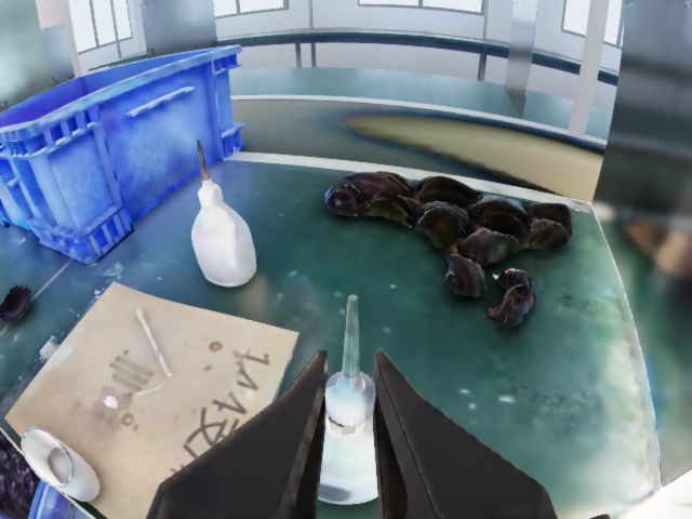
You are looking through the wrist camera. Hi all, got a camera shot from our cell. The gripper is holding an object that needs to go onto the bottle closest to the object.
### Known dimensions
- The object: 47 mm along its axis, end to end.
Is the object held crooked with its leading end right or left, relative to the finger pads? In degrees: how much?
1° right
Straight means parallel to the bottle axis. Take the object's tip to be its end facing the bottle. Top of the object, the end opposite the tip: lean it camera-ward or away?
Camera-ward
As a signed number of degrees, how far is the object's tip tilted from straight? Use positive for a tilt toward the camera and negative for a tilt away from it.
+6°
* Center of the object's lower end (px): [349, 405]
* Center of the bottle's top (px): [344, 410]
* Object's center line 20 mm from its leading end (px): [350, 368]
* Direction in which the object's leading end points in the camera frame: [-0.01, 0.83, 0.55]
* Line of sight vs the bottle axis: 26°
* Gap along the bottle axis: 3 mm
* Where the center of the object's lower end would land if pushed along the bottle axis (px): [349, 409]
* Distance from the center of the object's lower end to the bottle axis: 2 mm
